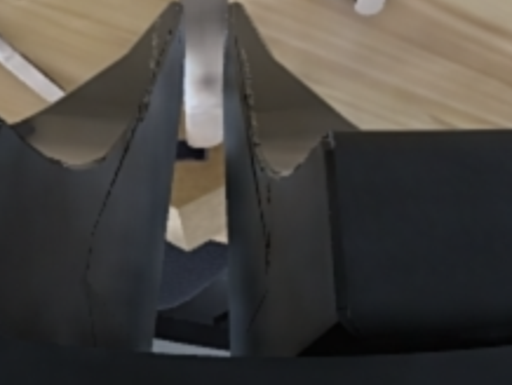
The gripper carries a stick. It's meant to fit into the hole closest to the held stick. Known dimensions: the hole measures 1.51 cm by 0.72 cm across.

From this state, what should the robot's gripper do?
Tilt the stick's back end 3 degrees left and 8 degrees farther from the camera, pivoting on its leading end. Turn it 6 degrees clockwise, as seen from its back end. Shift the stick 7.3 mm left and 10.8 mm farther from the camera. Then guide it straight in.
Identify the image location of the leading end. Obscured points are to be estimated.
(204, 145)
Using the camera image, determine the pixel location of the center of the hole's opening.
(180, 150)
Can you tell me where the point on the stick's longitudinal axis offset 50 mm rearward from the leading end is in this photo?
(204, 50)
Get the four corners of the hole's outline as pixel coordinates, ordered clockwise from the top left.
(156, 141), (204, 140), (204, 159), (155, 160)
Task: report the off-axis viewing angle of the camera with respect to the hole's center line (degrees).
32 degrees
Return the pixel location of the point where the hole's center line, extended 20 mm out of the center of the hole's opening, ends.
(172, 114)
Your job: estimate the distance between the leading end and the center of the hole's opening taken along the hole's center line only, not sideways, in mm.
17.5 mm
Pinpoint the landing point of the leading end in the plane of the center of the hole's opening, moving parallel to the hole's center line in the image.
(209, 175)
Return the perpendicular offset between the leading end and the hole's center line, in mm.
13.0 mm
